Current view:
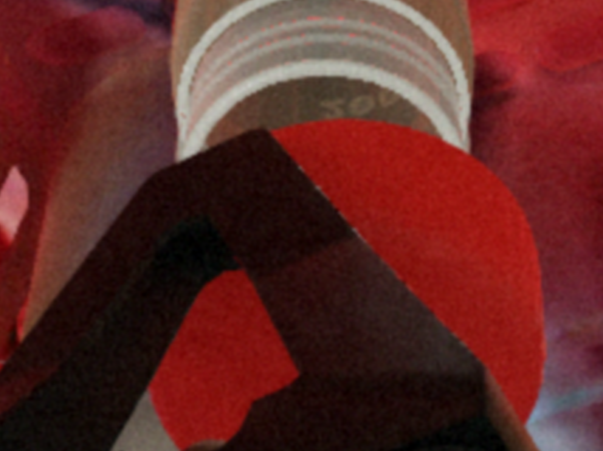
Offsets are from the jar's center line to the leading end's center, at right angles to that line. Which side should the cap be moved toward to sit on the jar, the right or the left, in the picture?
left
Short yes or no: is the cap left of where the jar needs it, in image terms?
No
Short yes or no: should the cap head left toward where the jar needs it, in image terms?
Yes
